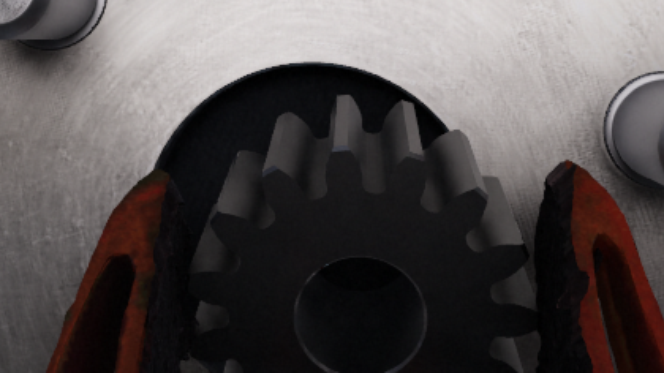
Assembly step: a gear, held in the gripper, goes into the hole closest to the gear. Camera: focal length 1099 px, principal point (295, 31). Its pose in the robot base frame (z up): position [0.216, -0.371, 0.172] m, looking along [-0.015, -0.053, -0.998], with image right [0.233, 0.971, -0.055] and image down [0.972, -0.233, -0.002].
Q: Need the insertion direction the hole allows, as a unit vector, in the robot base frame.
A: [0.00, 0.00, -1.00]
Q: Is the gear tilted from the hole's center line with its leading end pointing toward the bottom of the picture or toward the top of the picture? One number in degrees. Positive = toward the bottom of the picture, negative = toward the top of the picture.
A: -11
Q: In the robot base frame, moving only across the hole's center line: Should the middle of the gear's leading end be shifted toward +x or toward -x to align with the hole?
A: -x
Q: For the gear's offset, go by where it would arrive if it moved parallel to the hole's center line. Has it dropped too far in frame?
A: No
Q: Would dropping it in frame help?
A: Yes
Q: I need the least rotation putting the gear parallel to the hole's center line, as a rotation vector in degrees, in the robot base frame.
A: [-3, -10, 0]
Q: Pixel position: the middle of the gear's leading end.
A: (359, 239)
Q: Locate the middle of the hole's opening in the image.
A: (311, 234)
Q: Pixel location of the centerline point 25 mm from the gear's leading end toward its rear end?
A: (360, 317)
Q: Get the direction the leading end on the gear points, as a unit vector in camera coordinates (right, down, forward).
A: [0.06, -0.18, 0.98]
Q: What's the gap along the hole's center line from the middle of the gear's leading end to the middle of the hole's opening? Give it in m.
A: Unclear when looking along the axis: about 0.000 to 0.016 m. A side view would help.
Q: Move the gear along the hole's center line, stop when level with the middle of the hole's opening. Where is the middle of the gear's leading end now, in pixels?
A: (359, 229)
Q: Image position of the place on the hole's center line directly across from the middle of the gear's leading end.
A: (309, 244)
